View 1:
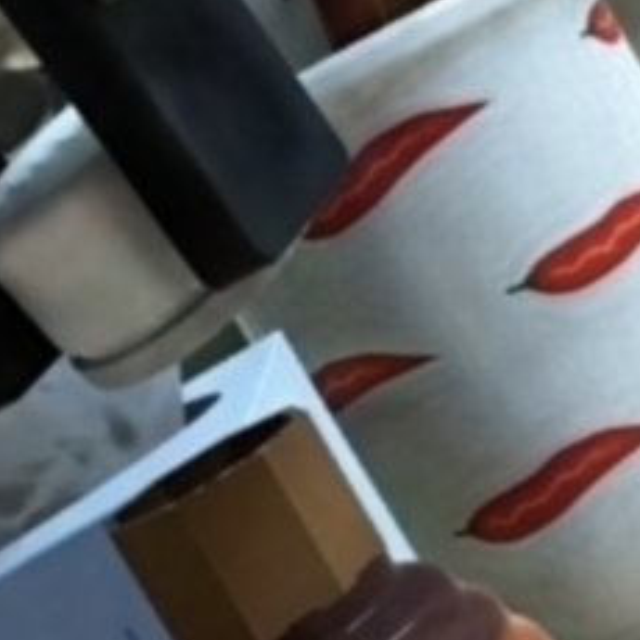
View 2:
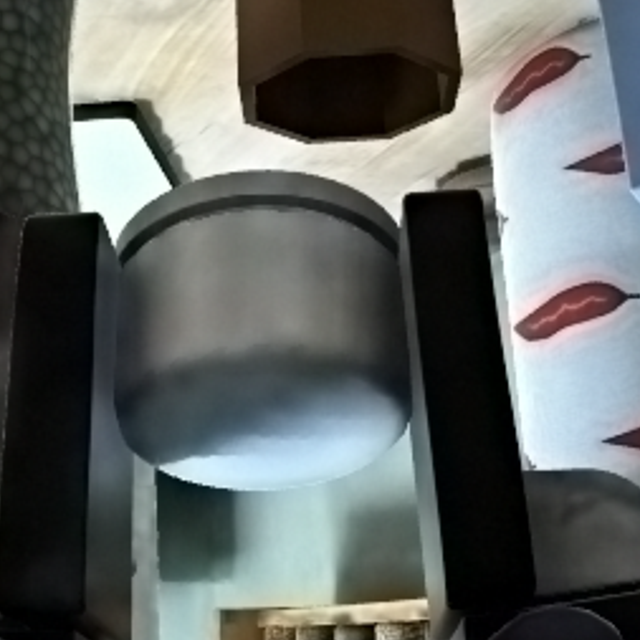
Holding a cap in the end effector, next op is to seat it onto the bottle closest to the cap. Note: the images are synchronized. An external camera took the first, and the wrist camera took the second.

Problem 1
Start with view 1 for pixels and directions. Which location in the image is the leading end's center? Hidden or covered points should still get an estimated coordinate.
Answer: (203, 279)
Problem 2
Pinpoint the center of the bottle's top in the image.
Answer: (203, 467)
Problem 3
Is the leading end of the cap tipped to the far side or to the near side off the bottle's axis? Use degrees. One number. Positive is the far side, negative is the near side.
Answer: 15
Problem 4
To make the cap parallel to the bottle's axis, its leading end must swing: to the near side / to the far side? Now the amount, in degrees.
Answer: 15 degrees to the near side
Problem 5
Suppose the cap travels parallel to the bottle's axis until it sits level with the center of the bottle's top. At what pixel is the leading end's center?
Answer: (289, 422)
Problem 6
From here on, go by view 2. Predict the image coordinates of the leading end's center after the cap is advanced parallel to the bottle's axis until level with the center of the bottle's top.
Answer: (254, 115)
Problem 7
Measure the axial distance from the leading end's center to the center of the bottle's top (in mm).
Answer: 17
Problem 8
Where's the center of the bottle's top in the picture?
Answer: (350, 99)
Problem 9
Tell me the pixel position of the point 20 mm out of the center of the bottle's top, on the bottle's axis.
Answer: (363, 282)
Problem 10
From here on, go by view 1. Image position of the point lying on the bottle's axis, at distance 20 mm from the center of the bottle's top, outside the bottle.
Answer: (101, 299)
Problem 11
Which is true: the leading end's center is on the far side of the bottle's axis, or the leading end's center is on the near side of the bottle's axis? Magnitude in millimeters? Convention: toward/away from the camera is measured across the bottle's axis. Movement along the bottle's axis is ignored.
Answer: 4 mm to the near side
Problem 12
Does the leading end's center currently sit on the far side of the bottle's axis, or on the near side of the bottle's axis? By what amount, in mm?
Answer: 4 mm to the near side
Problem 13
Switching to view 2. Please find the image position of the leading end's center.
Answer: (260, 265)
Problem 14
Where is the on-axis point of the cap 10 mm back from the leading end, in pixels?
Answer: (262, 347)
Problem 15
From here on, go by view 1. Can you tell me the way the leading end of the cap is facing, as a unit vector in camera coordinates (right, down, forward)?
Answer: [0.61, 0.70, 0.39]
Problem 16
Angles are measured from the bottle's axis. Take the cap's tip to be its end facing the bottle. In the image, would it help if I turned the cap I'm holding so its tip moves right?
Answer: No
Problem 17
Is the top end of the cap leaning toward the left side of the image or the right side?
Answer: Left side
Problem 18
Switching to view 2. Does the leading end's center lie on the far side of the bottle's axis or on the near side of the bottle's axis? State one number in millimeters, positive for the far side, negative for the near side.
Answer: 3
